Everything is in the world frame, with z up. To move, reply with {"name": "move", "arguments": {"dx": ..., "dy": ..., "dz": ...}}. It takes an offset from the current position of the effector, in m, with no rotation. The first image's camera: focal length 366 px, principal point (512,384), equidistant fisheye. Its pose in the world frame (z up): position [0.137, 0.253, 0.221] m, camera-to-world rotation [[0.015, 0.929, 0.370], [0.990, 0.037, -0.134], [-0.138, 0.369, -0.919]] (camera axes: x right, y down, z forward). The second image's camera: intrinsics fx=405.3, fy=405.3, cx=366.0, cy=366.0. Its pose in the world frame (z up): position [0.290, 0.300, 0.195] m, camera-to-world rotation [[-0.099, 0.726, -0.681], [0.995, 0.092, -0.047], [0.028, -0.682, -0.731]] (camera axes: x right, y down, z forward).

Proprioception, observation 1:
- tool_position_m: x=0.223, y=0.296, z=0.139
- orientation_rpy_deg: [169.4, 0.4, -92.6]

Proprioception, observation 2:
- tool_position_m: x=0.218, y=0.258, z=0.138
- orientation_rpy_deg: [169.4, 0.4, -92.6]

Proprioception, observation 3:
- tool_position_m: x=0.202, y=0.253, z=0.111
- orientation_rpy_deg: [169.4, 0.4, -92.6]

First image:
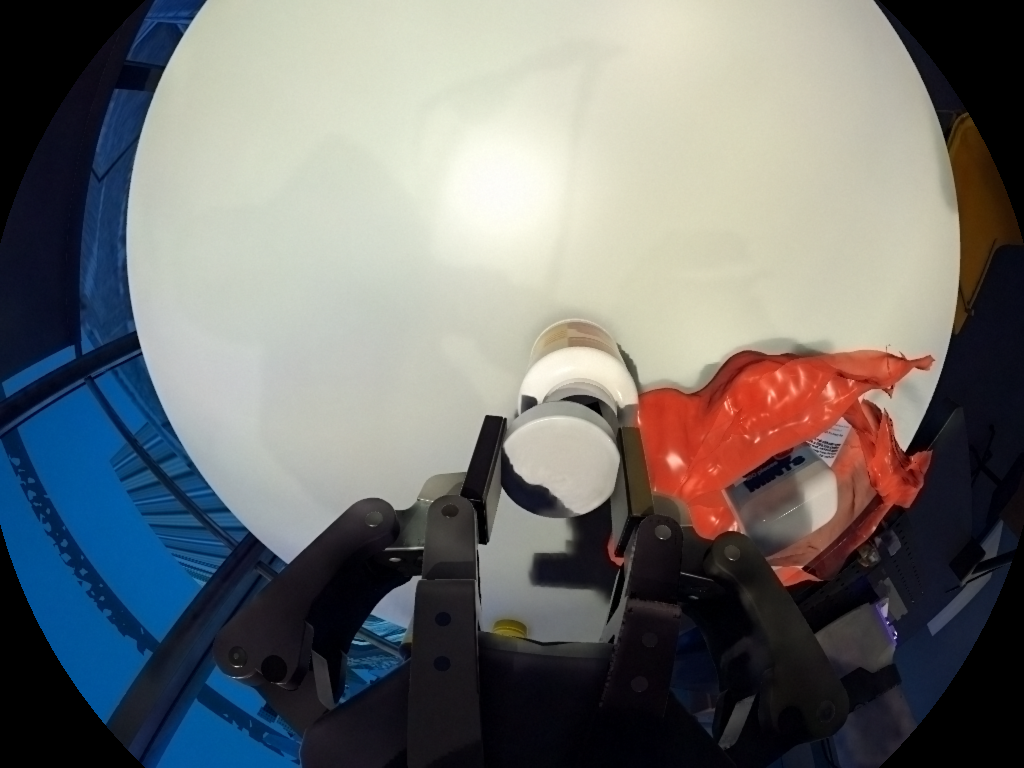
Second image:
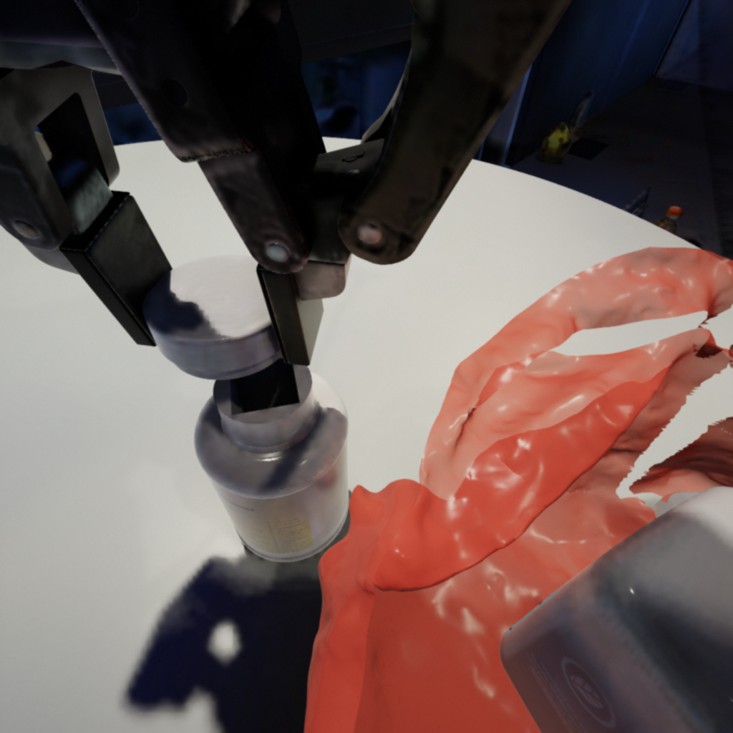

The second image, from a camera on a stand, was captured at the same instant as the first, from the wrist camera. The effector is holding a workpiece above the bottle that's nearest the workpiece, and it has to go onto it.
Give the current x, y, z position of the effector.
x=0.202, y=0.253, z=0.111
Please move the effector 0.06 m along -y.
{"name": "move", "arguments": {"dx": 0.000, "dy": -0.060, "dz": 0.000}}
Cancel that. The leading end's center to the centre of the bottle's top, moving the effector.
{"name": "move", "arguments": {"dx": 0.003, "dy": 0.008, "dz": -0.018}}
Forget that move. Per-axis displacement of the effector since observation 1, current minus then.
x=-0.021, y=-0.043, z=-0.028
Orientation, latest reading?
[169.4, 0.4, -92.6]
